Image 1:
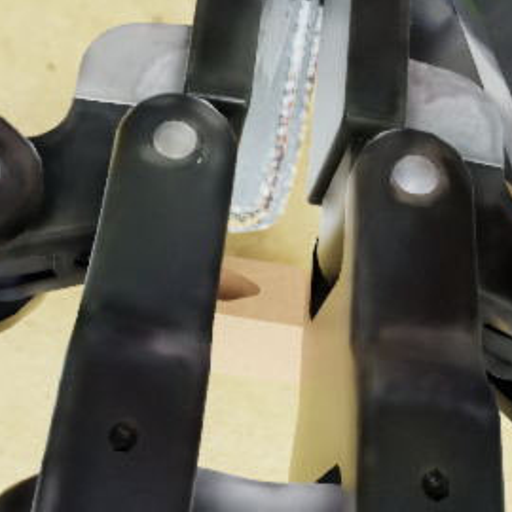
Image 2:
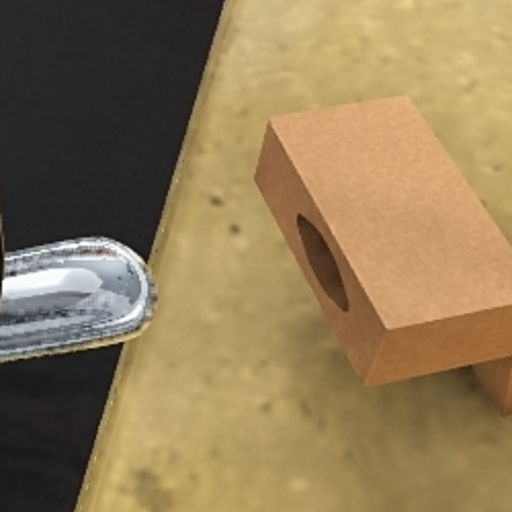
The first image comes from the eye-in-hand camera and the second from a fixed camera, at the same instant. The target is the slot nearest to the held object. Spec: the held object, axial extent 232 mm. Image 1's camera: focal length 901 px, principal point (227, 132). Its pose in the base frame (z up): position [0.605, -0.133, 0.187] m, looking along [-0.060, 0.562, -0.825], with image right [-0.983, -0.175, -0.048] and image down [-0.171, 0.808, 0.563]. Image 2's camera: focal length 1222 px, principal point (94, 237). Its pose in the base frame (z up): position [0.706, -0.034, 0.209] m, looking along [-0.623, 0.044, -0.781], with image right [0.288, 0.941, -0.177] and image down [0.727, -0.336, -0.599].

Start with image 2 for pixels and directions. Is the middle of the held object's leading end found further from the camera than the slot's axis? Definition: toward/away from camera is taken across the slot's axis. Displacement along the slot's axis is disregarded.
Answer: no
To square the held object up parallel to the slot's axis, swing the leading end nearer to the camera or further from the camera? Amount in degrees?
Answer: 0°
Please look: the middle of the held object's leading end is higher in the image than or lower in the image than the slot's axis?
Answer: higher
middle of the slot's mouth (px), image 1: (213, 282)
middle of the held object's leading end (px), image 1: (223, 227)
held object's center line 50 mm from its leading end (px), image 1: (272, 47)
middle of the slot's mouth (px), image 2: (321, 261)
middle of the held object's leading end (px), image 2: (153, 278)
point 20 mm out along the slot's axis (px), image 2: (212, 282)
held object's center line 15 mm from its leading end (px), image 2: (63, 295)
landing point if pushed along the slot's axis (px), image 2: (335, 244)
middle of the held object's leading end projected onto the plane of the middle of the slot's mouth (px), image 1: (201, 306)
